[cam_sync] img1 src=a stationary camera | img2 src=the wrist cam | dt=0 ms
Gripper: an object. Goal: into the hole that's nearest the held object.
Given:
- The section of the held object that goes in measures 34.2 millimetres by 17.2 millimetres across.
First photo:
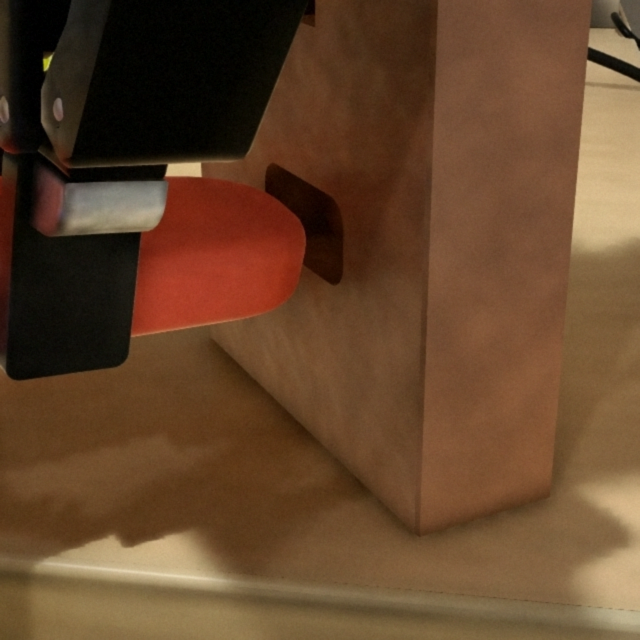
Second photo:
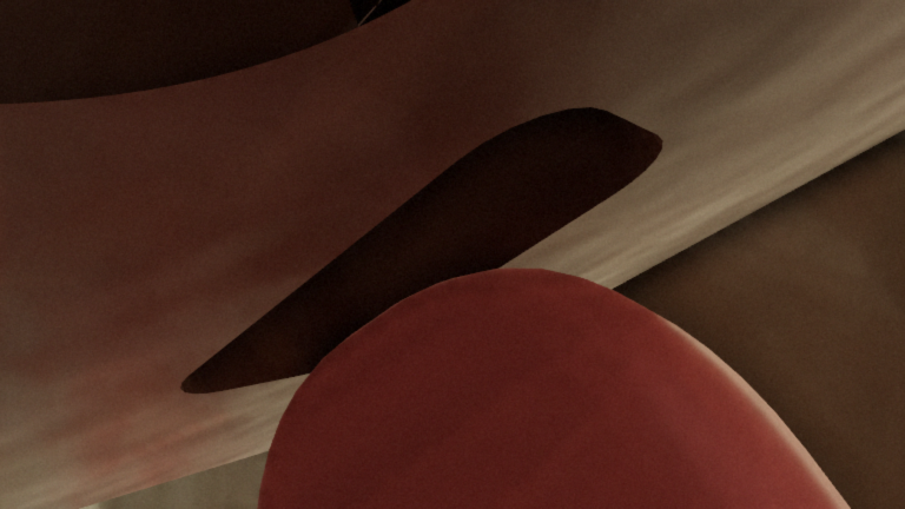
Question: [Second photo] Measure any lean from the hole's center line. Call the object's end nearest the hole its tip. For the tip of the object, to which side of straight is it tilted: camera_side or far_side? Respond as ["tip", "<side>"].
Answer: ["tip", "far_side"]
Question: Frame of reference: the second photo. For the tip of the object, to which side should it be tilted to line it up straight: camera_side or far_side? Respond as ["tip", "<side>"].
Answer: ["tip", "camera_side"]
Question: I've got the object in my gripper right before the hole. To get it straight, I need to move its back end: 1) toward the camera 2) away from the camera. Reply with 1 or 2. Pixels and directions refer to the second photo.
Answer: 2
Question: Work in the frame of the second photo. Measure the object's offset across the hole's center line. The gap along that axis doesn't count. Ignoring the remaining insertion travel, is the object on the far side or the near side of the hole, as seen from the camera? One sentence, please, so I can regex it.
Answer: It is on the far side.
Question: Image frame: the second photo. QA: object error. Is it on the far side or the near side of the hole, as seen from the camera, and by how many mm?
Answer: Far side, 6.2 mm
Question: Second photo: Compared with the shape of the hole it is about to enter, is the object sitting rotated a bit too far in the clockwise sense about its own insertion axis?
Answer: Yes
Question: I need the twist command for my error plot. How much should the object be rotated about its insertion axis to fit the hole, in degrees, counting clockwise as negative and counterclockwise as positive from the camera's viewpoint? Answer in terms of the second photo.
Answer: 10°
